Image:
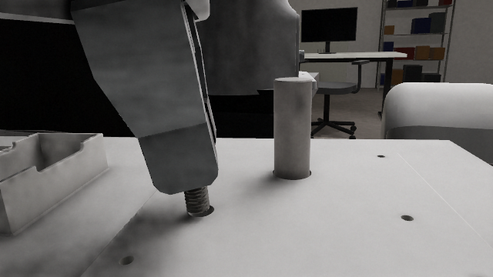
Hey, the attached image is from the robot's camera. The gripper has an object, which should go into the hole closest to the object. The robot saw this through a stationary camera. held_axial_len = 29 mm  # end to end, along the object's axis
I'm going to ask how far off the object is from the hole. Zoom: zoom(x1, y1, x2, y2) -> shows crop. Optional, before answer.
zoom(140, 160, 240, 260)
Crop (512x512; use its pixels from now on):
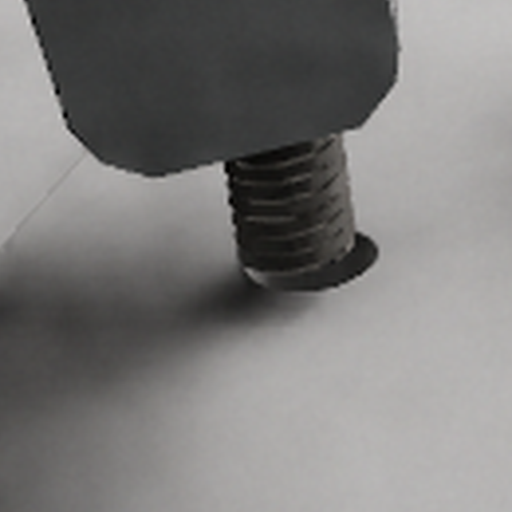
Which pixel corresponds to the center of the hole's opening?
[312, 256]
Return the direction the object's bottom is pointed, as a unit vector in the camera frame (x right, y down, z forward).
[0.08, 0.95, 0.31]
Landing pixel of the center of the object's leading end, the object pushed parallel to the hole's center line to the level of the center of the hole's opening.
[299, 272]
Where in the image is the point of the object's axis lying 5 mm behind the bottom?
[288, 181]
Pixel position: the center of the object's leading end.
[297, 247]
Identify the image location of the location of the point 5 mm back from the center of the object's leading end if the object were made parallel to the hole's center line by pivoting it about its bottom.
[292, 180]
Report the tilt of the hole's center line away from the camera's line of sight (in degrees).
61.9 degrees
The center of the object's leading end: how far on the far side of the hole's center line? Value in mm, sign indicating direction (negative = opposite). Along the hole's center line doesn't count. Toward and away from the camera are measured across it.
-2
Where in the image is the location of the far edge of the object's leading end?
[295, 218]
